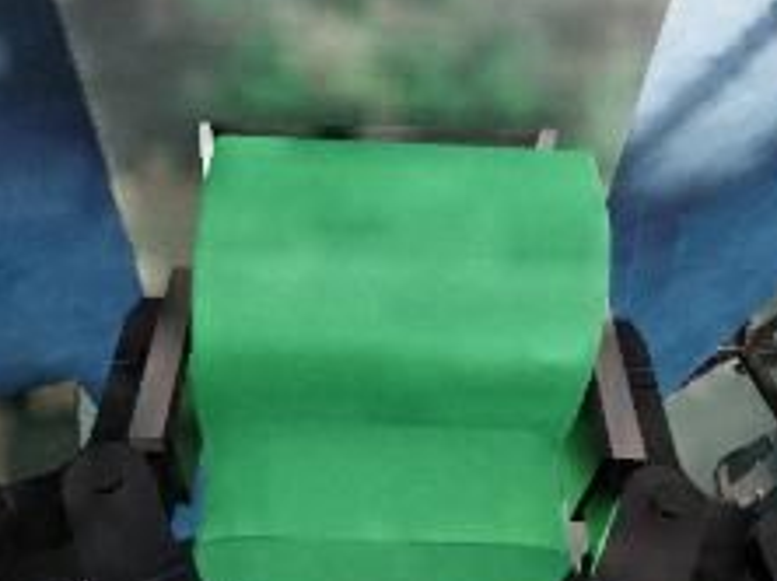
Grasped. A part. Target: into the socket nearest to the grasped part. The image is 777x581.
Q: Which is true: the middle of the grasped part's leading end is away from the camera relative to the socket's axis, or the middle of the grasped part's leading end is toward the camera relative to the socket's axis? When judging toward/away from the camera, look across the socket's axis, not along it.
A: toward
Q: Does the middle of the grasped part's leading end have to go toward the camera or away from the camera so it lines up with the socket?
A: away
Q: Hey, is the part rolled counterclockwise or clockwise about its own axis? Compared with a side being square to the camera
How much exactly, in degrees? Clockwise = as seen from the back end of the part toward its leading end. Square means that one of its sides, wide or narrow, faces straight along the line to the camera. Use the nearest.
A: 2.8° clockwise
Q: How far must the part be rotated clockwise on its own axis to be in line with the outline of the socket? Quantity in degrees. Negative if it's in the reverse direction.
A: -1.2
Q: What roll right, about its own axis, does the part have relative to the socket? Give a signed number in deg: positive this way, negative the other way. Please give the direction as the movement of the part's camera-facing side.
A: 1.2
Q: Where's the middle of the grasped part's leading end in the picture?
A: (386, 264)
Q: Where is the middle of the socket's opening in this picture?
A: (368, 247)
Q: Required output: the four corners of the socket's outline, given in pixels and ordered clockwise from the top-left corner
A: (182, 122), (558, 128), (506, 339), (226, 336)
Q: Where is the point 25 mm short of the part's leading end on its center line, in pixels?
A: (386, 365)
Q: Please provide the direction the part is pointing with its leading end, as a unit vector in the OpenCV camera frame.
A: [0.01, -0.76, 0.65]
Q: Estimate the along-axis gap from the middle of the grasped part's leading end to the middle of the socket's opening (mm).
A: 9
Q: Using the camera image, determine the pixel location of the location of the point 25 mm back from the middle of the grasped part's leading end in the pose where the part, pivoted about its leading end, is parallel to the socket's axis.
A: (388, 365)
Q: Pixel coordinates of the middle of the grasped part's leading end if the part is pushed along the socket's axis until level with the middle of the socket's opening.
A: (386, 232)
